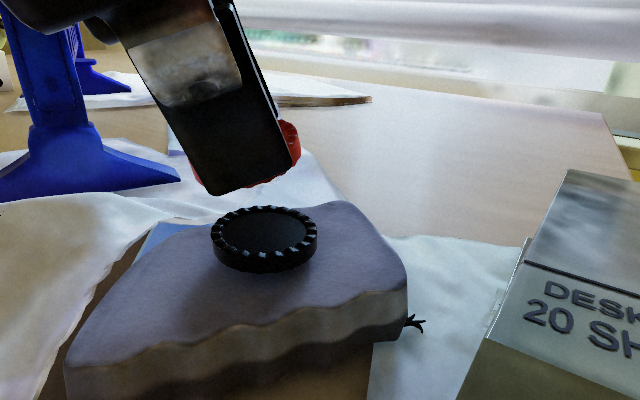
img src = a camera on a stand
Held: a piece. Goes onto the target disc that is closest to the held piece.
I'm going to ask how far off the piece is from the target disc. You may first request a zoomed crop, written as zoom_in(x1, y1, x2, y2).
zoom_in(150, 70, 400, 320)
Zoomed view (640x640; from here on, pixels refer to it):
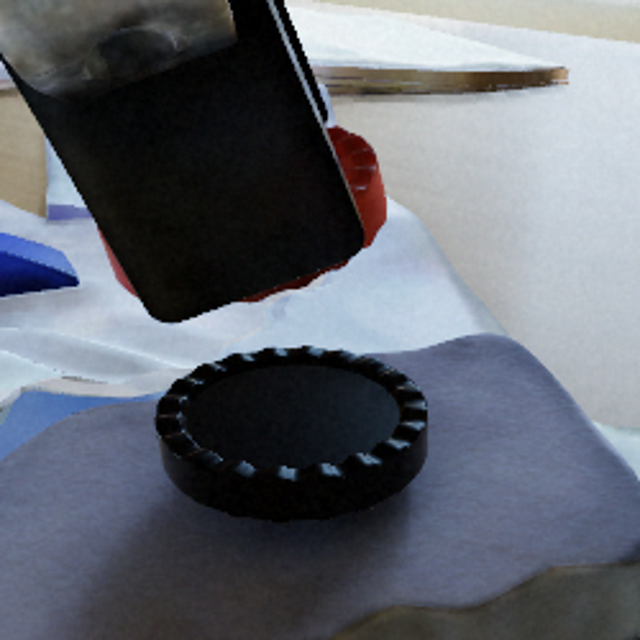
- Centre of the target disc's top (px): [293, 402]
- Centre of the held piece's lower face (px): [252, 232]
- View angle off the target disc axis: 61°
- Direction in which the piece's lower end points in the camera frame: [0.14, 0.82, 0.56]
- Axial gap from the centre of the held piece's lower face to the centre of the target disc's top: 19 mm
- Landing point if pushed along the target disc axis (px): [257, 381]
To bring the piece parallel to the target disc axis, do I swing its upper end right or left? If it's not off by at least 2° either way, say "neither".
Right
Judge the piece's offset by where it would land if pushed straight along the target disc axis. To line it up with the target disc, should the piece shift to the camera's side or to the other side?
the camera's side
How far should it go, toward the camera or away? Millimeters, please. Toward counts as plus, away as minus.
+5 mm
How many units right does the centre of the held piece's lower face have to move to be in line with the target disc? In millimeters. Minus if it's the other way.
4
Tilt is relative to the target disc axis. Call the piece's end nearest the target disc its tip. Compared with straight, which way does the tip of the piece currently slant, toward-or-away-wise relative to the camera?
Away from the camera
